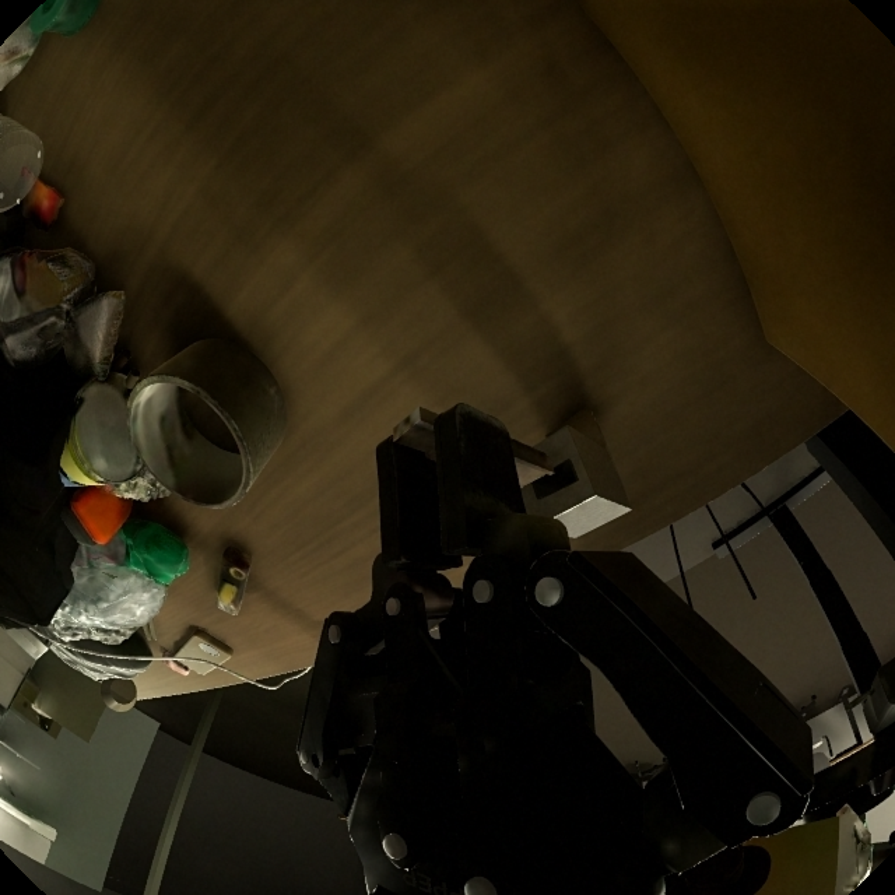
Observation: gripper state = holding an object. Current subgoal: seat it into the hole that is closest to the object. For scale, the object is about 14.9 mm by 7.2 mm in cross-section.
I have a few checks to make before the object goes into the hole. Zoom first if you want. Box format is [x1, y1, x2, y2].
[380, 340, 630, 590]
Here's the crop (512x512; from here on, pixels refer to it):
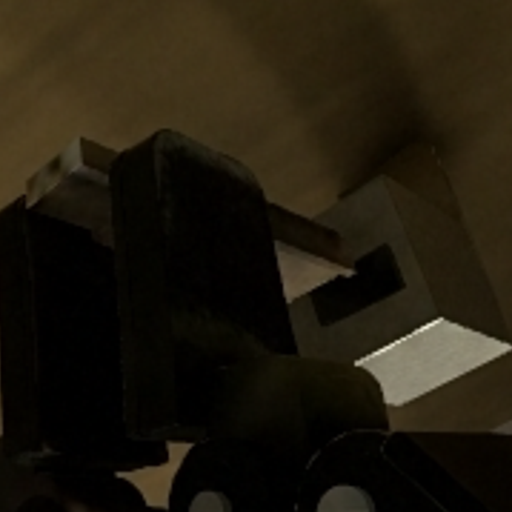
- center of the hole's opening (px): (355, 287)
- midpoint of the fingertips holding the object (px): (121, 178)
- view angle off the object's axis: 40 deg
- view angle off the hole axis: 31 deg
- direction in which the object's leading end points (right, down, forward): [0.75, 0.27, 0.60]
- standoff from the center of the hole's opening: 1.34 cm
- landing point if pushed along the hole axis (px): (355, 287)

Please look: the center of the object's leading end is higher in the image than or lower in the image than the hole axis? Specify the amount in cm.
0.01 cm higher

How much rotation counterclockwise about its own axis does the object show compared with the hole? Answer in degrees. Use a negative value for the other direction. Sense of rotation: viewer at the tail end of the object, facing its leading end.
-4

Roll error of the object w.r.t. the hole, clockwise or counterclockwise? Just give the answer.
clockwise

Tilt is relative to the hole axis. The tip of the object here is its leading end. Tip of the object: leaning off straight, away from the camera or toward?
Toward

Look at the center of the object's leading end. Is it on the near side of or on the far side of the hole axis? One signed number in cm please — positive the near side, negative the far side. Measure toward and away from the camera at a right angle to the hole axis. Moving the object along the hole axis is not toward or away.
-0.01
